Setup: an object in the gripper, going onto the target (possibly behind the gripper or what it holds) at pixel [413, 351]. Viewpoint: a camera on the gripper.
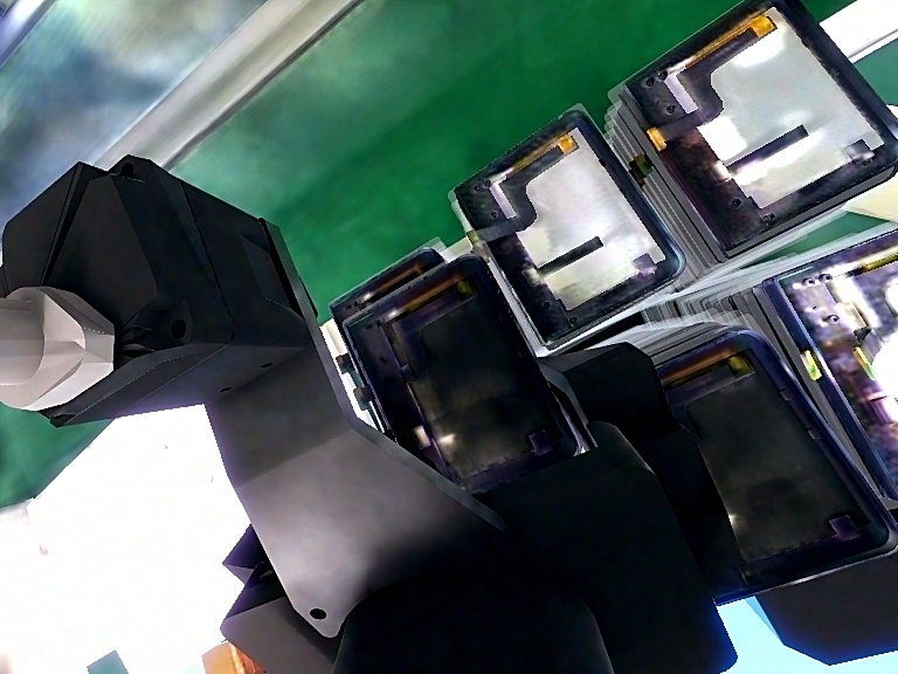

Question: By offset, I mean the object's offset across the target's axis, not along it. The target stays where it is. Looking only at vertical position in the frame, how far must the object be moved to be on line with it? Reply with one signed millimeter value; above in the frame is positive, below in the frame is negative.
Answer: +24.4 mm
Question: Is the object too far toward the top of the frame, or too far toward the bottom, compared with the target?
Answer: Too far toward the bottom
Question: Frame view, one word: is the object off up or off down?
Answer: down
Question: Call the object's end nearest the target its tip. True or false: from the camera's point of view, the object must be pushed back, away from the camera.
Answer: True
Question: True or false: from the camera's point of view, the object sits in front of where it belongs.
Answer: True
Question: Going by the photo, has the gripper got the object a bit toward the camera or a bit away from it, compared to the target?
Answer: A bit toward the camera, 32.1 mm.
